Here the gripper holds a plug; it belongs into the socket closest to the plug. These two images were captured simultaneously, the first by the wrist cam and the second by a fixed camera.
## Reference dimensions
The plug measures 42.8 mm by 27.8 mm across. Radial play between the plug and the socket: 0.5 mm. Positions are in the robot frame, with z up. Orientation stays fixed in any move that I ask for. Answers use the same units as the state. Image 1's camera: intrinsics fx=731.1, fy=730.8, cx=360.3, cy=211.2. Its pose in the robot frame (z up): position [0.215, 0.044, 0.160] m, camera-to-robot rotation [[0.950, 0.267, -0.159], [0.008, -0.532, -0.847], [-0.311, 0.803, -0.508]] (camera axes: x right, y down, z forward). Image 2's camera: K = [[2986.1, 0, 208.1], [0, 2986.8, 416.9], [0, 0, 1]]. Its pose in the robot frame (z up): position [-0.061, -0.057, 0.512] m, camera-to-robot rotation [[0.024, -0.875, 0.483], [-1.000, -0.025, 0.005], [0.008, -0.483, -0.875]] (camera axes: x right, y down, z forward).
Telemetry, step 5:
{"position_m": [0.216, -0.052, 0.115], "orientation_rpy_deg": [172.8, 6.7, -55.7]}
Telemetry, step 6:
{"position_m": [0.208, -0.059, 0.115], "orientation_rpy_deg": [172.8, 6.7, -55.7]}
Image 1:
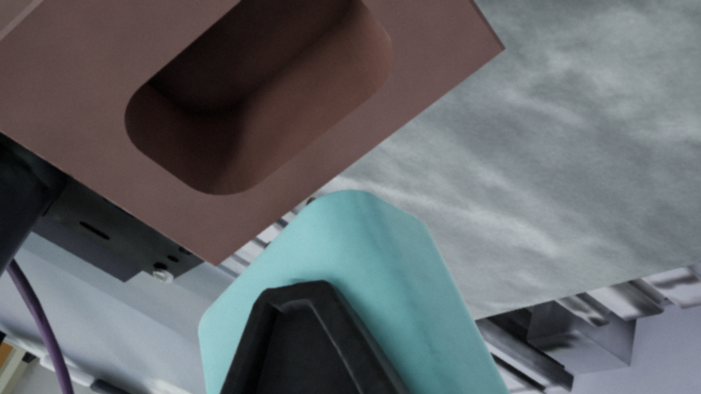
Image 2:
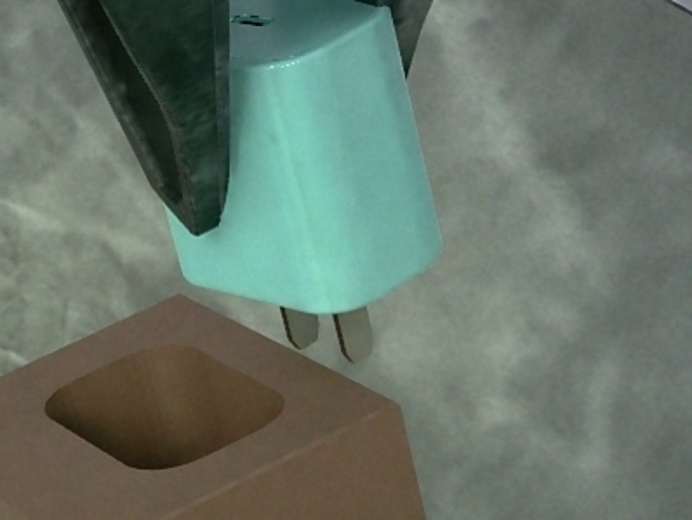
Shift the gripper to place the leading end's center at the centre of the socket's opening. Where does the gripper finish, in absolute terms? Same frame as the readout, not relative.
[0.201, -0.031, 0.108]

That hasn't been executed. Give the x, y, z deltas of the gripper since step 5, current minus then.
[-0.008, -0.007, 0.000]

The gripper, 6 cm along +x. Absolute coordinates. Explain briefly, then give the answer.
Now at [0.208, -0.059, 0.115]
Move by [0.060, 0.000, 0.000]
x: 0.208 + 0.060 = 0.268
y: -0.059 + 0.000 = -0.059
z: 0.115 + 0.000 = 0.115
=> [0.268, -0.059, 0.115]
